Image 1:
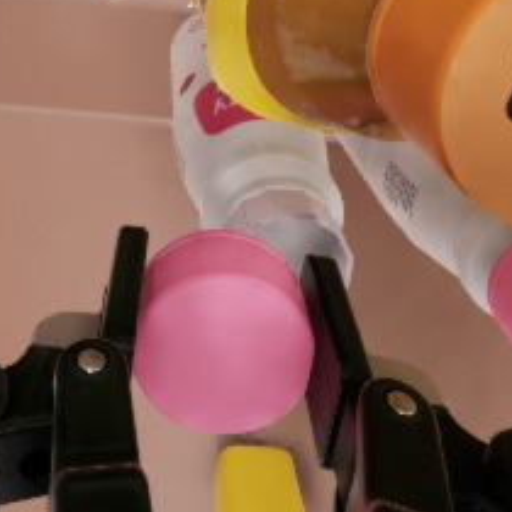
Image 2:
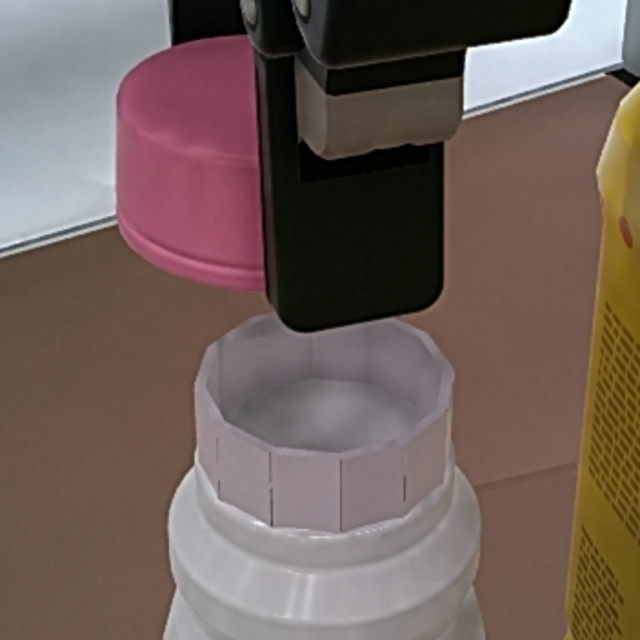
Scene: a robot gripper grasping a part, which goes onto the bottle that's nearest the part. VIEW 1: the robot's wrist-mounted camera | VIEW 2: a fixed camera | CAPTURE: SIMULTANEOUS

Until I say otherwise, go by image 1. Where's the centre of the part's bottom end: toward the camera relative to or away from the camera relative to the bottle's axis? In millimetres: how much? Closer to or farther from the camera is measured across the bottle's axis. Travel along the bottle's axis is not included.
5.0 mm toward
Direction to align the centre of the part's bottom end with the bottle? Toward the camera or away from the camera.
away
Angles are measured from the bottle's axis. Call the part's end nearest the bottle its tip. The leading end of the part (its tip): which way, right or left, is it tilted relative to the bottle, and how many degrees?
Right, 2°
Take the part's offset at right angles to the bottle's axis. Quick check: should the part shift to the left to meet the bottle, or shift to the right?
It should shift to the right.
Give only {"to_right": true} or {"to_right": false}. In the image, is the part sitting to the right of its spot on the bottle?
{"to_right": false}
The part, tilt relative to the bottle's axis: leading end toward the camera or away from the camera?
away
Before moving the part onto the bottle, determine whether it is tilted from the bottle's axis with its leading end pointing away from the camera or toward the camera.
away
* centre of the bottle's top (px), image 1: (289, 269)
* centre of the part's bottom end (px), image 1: (218, 301)
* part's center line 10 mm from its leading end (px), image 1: (220, 330)
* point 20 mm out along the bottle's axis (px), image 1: (307, 324)
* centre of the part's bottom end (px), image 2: (266, 221)
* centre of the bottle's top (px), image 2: (325, 377)
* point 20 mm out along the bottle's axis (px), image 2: (325, 249)
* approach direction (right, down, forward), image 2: [-0.04, 0.80, 0.59]
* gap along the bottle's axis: 12.7 mm
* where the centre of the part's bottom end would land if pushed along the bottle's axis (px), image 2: (267, 299)
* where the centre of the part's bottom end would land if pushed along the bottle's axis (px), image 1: (213, 268)
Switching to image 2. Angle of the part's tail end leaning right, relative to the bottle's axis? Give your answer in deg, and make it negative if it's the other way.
2
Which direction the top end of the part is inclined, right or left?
It is inclined to the right.
